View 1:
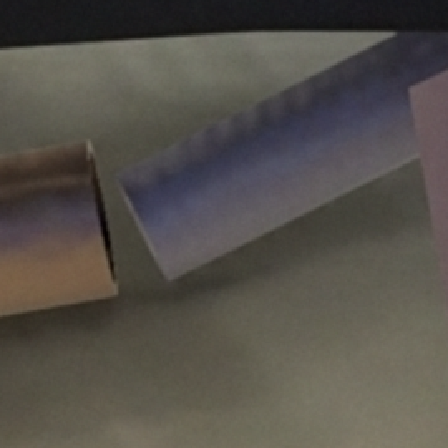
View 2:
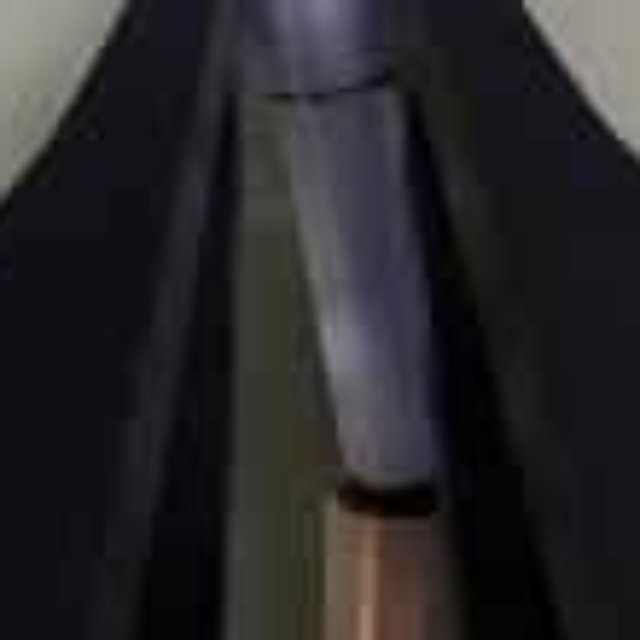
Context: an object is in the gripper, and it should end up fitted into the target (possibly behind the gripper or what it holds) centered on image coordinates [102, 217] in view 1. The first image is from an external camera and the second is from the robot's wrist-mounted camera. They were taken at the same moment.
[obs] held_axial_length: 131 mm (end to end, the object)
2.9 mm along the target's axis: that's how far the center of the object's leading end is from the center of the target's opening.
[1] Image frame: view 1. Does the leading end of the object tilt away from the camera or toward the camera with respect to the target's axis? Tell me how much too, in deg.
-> 5° toward
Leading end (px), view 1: [140, 228]
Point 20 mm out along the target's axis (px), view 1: [341, 174]
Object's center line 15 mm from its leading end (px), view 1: [302, 148]
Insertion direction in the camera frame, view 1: [-0.97, 0.18, 0.13]
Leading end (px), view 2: [399, 454]
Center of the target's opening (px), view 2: [399, 493]
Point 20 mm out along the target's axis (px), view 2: [404, 275]
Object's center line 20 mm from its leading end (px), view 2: [363, 257]
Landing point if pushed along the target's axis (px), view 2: [398, 486]
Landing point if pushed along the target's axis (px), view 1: [106, 234]

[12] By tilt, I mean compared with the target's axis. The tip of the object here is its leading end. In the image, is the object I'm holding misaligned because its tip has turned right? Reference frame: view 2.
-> Yes
